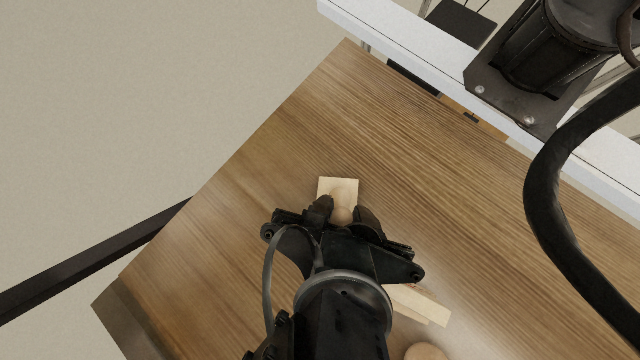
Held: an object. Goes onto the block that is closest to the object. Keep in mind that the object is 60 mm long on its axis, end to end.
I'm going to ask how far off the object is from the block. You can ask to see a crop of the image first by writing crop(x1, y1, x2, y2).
crop(300, 140, 410, 250)
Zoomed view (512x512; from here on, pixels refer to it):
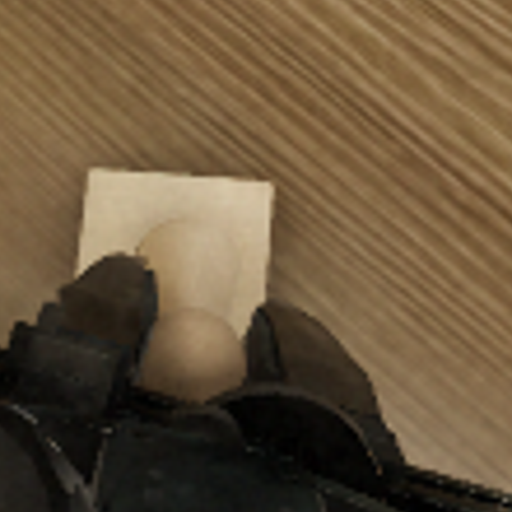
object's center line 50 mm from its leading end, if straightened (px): [185, 233]
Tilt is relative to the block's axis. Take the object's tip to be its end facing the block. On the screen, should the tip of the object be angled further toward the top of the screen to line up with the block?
No
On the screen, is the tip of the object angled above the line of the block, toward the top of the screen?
Yes
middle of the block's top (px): [171, 263]
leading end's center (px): [187, 267]
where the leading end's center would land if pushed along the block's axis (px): [188, 272]
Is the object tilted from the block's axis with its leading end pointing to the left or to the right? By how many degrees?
0 degrees
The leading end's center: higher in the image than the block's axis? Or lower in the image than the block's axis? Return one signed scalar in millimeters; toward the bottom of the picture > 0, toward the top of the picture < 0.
+2
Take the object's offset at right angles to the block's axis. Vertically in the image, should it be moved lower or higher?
Higher
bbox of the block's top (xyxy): [67, 166, 273, 365]
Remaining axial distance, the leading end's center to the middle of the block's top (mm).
Unclear when looking along the axis: probably 1 to 25 mm. A look from the side would help.
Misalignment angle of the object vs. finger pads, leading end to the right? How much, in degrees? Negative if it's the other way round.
0
